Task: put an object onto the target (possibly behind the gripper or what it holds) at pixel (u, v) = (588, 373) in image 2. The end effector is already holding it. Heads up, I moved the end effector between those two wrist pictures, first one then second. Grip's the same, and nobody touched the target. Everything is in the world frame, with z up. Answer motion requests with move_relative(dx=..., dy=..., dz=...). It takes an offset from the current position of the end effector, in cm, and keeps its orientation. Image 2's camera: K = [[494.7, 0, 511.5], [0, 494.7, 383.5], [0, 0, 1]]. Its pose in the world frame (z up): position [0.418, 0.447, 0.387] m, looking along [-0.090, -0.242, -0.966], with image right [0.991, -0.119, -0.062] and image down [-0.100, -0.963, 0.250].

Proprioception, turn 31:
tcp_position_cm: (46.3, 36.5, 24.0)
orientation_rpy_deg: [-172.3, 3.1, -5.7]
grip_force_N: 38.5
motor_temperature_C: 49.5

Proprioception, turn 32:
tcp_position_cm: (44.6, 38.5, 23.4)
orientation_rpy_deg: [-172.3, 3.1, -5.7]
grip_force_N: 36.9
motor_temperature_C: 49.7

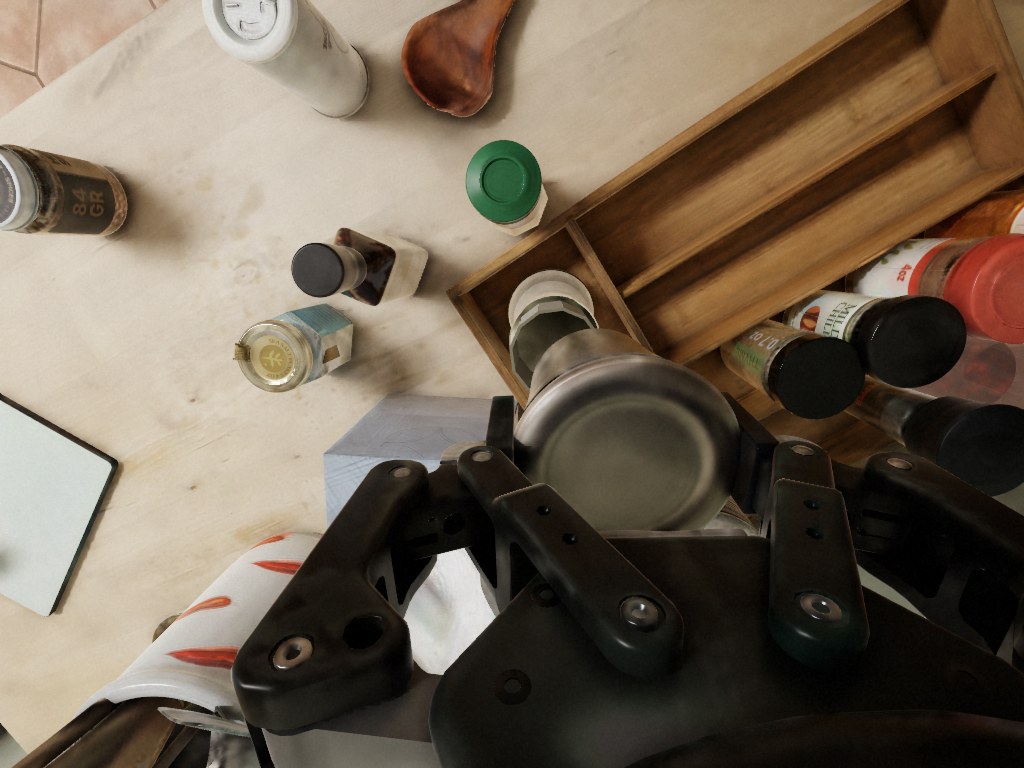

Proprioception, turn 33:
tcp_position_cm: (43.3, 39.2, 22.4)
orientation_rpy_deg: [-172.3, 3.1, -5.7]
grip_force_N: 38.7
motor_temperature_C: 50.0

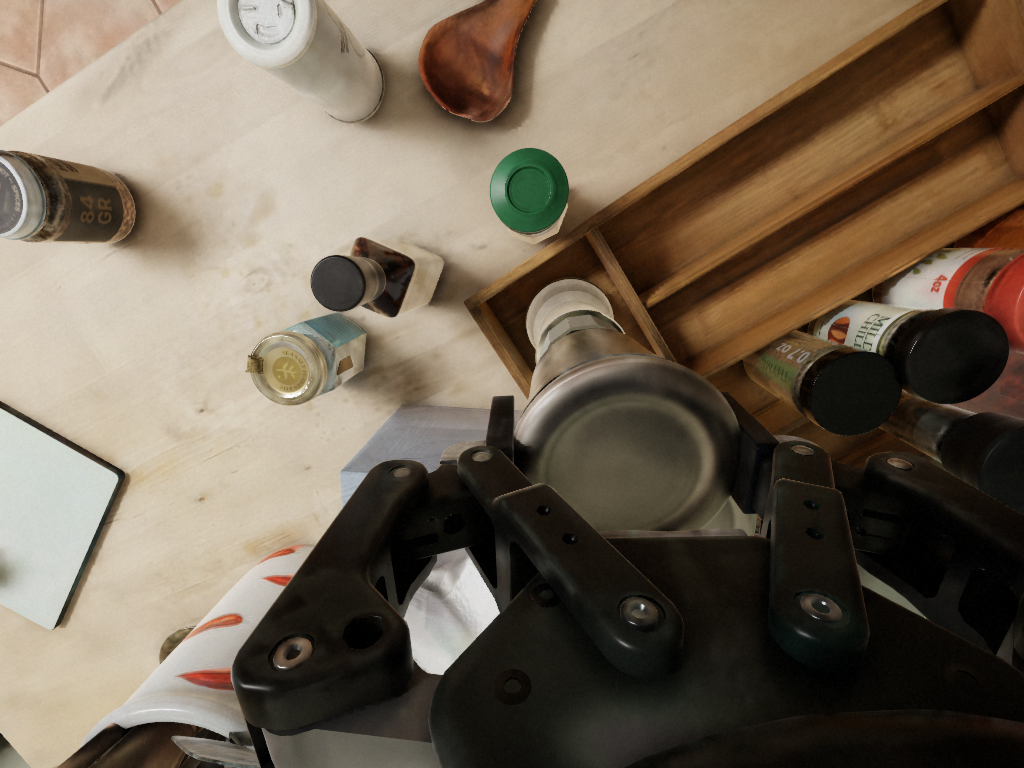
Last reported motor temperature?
50.0 C
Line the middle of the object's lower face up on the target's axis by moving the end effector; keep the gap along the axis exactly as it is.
move_relative(dx=0.0, dy=0.0, dz=0.0)
